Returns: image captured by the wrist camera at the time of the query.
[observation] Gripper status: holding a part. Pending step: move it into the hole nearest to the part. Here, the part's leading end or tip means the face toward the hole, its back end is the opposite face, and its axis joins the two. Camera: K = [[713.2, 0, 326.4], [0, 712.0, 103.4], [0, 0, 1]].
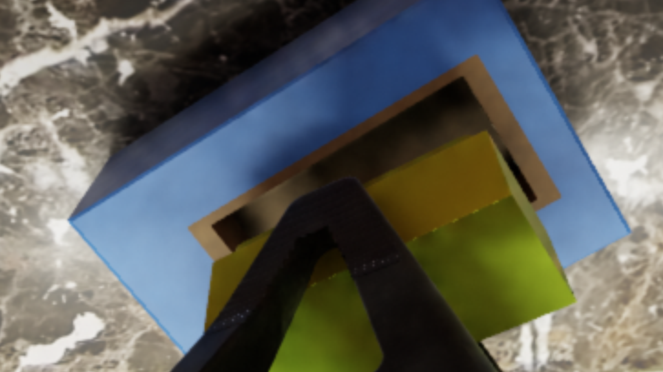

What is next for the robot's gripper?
Swing the part's back end 14° toward the viewer, pivoting on its leading end. Shift the part 3.2 mm away from the viewer. Then push it straight in.
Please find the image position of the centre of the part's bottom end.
(376, 231)
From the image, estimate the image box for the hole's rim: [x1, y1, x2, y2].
[210, 75, 538, 332]
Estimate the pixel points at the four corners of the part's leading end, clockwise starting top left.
(229, 247), (474, 128), (526, 213), (295, 316)
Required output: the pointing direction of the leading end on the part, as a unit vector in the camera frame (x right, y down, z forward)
[-0.04, -0.55, 0.84]
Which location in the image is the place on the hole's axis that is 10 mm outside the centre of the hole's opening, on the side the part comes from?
(377, 233)
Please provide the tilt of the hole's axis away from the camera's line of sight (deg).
29°
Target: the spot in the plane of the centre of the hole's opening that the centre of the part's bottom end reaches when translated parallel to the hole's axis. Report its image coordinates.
(371, 200)
